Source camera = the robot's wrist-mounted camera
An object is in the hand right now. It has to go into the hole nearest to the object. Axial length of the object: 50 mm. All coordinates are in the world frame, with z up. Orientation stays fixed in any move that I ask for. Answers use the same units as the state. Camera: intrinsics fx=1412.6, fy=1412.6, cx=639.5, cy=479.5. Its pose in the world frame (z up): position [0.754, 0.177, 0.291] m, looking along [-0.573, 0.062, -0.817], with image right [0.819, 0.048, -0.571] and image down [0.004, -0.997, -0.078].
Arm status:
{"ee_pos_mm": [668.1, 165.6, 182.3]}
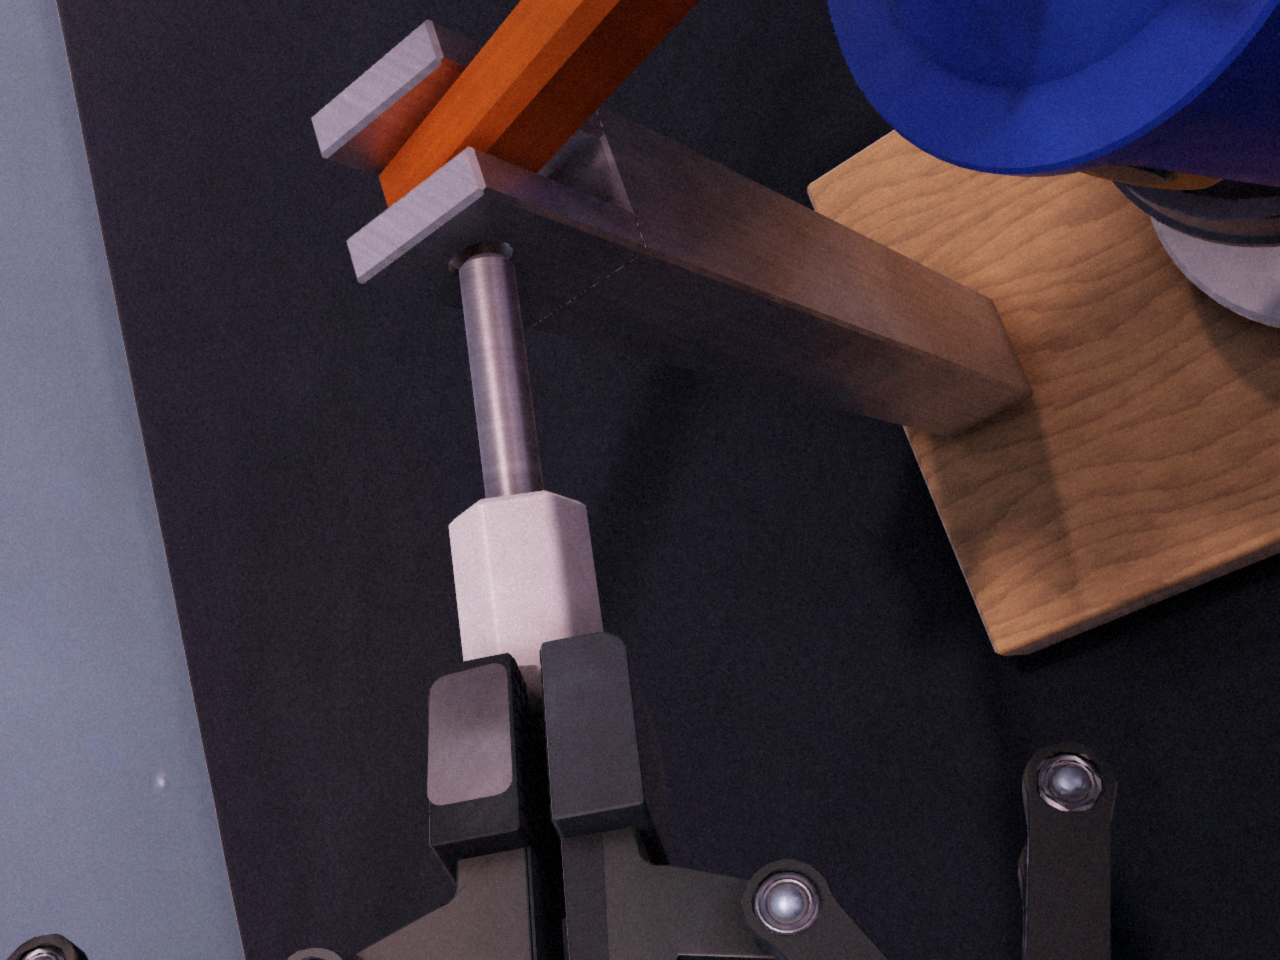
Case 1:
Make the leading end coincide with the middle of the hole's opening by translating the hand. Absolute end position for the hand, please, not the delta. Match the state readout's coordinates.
[663.4, 167.4, 178.0]
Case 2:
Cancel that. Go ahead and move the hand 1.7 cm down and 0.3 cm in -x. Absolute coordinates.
[665.1, 165.6, 165.3]
